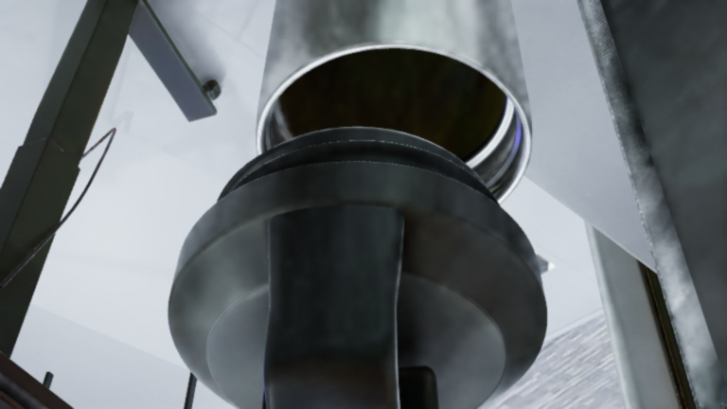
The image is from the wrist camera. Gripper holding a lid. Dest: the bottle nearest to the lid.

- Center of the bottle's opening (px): (393, 154)
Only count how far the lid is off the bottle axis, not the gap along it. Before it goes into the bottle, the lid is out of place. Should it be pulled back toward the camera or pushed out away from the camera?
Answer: Pushed out
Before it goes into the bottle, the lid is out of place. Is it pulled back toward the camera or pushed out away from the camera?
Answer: Pulled back
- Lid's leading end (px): (359, 231)
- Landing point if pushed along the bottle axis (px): (363, 122)
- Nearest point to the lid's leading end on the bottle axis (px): (393, 263)
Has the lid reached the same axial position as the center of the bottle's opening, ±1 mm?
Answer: No
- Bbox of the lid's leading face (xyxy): [223, 122, 496, 316]
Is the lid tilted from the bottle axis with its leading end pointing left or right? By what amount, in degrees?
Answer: 0°
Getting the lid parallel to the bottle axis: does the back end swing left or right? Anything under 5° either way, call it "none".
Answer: none
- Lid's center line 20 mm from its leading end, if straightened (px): (357, 303)
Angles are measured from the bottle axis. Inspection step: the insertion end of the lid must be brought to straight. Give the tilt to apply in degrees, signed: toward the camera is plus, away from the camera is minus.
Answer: 4°
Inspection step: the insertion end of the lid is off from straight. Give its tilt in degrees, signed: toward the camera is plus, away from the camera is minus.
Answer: -4°
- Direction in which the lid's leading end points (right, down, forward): [0.02, -0.69, 0.72]
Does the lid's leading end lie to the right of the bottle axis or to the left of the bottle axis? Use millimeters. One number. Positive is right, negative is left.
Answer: -8.0
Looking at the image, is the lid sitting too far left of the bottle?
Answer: Yes
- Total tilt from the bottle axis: 4°
